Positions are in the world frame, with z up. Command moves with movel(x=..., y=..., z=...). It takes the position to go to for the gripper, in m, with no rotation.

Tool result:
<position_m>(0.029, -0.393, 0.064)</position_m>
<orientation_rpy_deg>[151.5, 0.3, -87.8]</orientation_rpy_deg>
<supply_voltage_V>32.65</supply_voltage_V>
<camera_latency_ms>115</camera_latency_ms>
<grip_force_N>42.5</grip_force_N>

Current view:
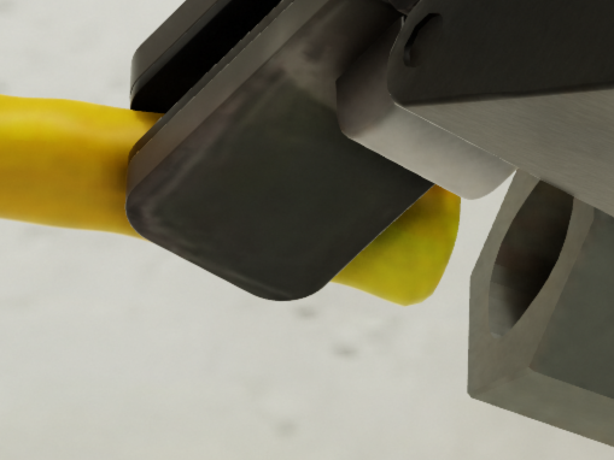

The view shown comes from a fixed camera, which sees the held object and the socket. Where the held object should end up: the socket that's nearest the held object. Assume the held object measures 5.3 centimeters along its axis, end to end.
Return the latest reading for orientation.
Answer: [151.5, 0.3, -87.8]

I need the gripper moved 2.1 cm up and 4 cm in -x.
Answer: movel(x=-0.011, y=-0.393, z=0.085)
